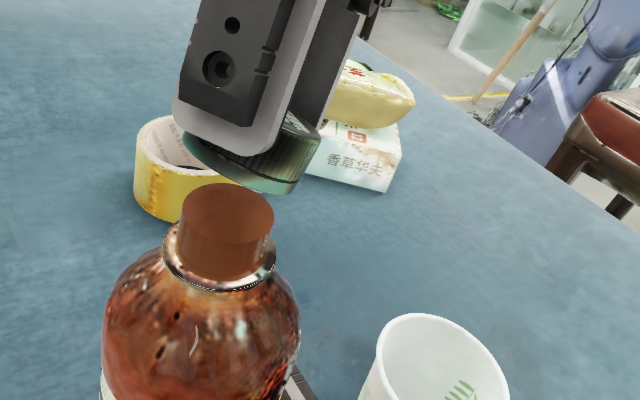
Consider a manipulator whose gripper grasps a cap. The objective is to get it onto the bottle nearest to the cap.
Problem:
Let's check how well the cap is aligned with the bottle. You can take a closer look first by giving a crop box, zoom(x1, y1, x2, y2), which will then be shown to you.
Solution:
zoom(110, 70, 340, 300)
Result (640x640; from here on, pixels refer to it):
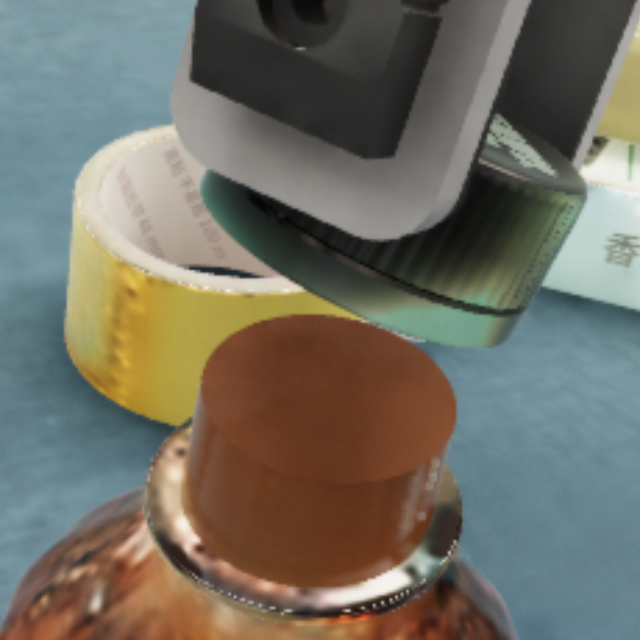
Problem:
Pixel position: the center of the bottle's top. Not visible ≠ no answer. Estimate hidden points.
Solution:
(332, 392)
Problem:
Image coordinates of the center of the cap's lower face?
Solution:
(361, 258)
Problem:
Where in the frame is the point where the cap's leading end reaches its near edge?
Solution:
(364, 321)
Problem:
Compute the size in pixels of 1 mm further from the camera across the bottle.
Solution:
6.6
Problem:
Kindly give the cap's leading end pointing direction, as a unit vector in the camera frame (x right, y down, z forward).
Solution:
[-0.48, 0.83, 0.28]
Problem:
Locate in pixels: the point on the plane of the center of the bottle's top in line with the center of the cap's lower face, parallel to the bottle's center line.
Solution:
(335, 392)
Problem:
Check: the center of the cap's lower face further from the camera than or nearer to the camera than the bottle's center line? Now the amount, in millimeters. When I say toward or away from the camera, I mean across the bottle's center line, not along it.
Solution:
0.0 mm
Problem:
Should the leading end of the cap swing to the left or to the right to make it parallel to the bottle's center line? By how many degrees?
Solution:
Right, 15 degrees
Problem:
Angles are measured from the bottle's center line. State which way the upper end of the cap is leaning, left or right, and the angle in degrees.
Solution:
Right, 15 degrees
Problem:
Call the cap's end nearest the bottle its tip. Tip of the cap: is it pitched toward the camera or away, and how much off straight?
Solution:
Toward, 17°
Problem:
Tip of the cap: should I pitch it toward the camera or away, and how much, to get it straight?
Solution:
Away, 17°
